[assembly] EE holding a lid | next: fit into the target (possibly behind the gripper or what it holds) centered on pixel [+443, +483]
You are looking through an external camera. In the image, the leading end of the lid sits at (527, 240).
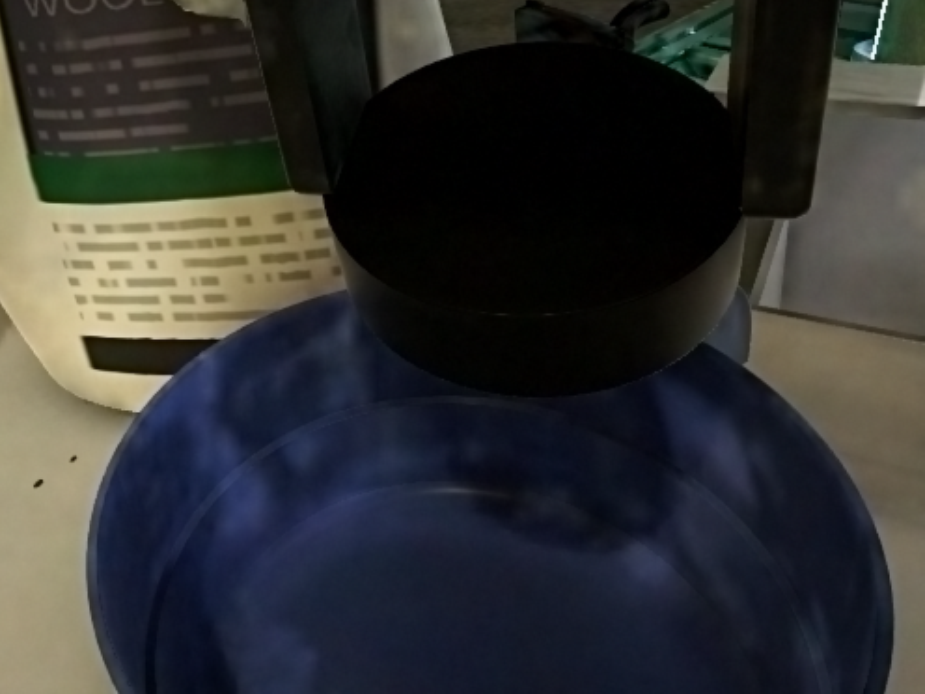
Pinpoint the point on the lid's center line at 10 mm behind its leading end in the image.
(522, 185)
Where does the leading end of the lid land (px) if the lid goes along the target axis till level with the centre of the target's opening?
(535, 448)
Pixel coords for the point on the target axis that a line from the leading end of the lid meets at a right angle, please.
(423, 274)
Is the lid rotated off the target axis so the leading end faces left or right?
Right
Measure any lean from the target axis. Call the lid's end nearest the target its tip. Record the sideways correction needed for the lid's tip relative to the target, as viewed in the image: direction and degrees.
Left, 3°
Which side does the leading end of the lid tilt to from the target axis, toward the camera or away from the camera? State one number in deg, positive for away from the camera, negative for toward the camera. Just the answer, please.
15
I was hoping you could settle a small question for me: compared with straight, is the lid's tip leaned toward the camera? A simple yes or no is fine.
No
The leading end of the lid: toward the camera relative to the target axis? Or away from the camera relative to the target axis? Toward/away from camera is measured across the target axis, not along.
Away
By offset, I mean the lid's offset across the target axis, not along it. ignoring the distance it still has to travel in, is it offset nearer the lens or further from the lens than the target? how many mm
further from the lens, 7 mm
